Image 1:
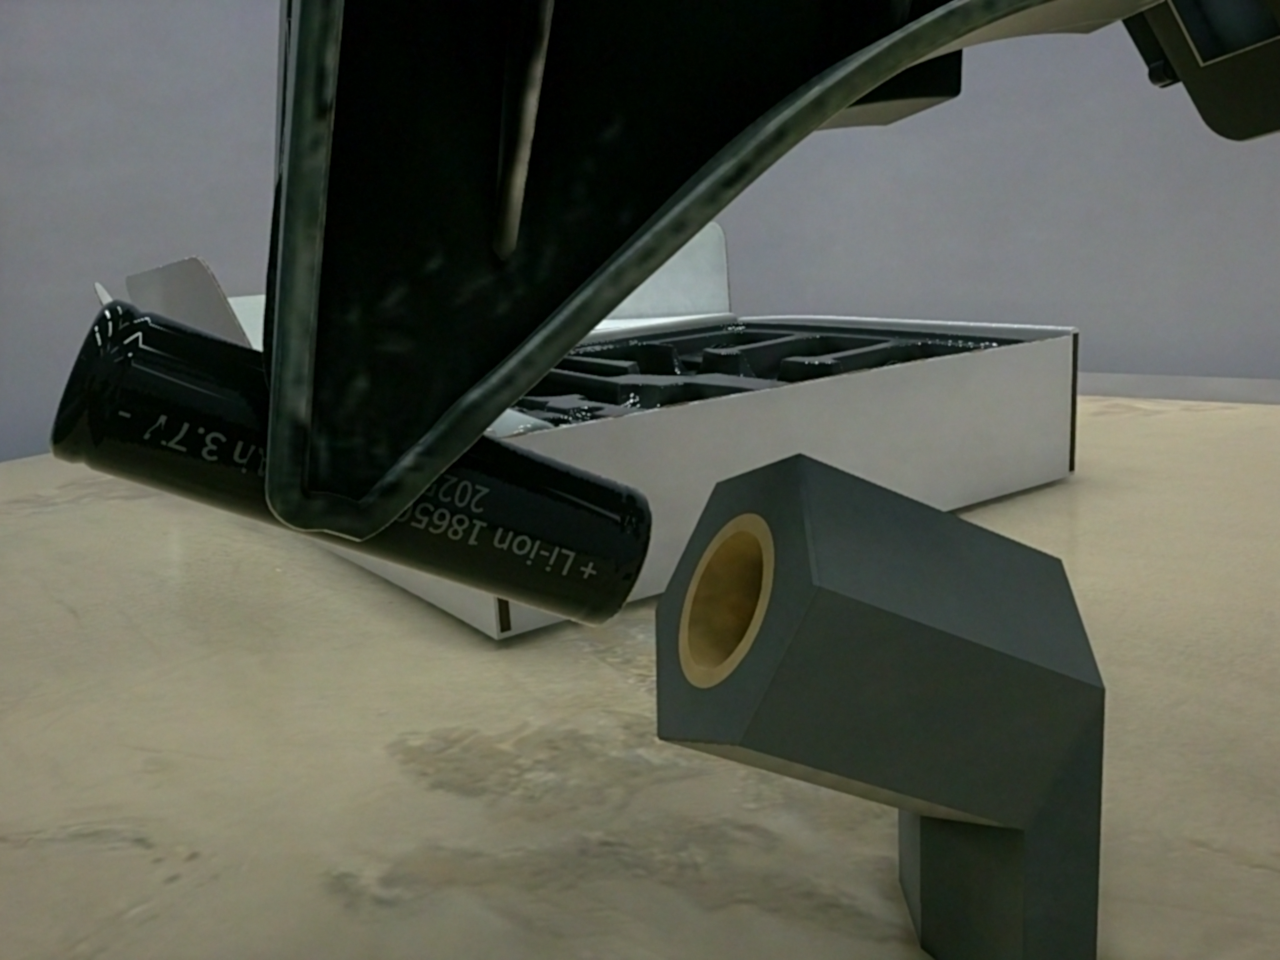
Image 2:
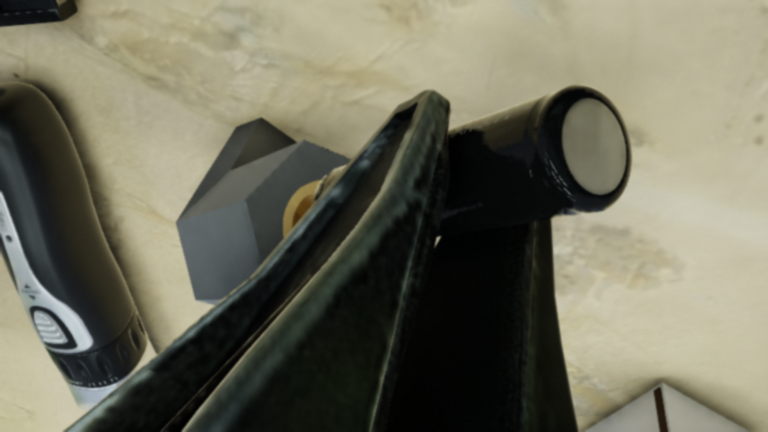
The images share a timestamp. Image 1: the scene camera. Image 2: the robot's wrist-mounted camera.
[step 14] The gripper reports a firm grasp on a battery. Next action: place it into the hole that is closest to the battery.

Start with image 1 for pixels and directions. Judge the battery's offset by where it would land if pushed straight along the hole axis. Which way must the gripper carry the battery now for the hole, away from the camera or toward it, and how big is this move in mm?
Away from the camera, 7 mm.
